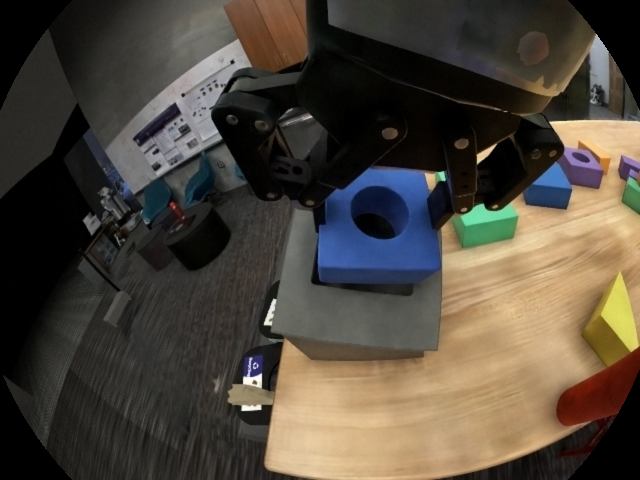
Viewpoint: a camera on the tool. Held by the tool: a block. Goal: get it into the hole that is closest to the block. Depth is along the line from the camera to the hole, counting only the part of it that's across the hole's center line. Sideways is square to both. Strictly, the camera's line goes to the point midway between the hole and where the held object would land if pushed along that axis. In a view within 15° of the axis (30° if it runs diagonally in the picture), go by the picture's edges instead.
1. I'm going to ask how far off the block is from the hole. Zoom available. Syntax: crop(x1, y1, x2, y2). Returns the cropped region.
crop(250, 130, 460, 340)
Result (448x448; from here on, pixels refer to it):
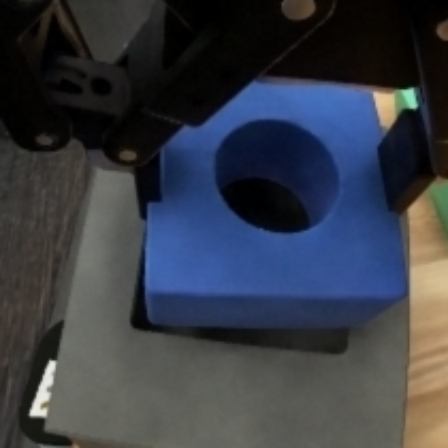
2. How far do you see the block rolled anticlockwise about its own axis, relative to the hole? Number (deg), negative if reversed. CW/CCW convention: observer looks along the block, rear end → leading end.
6
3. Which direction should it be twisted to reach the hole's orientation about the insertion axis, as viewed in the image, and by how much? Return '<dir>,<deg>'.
clockwise,6
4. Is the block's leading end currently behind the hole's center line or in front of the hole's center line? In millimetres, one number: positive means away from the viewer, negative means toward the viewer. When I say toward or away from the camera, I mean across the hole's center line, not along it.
4.9
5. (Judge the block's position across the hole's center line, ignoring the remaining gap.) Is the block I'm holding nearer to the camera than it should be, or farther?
It's farther than it should be.
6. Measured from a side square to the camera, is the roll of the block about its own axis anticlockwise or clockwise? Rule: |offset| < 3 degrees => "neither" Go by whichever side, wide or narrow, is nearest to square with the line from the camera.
anticlockwise
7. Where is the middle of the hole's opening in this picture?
(251, 238)
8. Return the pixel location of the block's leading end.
(257, 225)
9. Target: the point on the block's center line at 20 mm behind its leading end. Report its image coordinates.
(266, 200)
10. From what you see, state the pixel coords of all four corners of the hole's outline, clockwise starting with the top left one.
(160, 134), (351, 162), (347, 356), (127, 328)
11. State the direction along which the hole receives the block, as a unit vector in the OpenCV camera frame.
[0.03, 0.36, 0.93]
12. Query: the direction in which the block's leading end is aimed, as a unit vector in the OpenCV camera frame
[0.03, 0.39, 0.92]
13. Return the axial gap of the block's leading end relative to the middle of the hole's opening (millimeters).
2.0
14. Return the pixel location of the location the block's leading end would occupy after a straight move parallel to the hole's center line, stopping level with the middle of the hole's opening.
(256, 227)
